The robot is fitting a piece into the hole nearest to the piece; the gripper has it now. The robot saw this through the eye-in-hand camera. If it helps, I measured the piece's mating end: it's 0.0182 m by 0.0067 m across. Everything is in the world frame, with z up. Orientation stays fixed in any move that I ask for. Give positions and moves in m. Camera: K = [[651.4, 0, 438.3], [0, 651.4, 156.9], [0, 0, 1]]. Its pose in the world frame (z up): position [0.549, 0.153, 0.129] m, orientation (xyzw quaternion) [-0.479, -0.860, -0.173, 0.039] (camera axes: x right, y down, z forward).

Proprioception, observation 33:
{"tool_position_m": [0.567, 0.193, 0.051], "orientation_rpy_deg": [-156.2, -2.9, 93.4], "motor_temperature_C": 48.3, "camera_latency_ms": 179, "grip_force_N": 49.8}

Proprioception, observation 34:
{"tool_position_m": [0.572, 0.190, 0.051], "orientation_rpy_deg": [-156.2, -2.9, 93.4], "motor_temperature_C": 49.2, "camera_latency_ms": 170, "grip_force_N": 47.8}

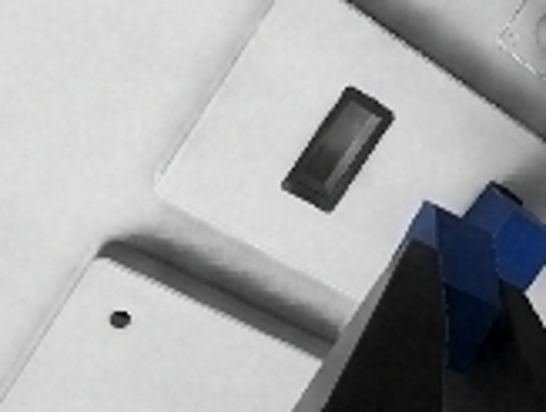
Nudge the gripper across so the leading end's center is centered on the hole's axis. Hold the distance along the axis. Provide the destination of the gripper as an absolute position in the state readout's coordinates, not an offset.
[0.568, 0.177, 0.051]
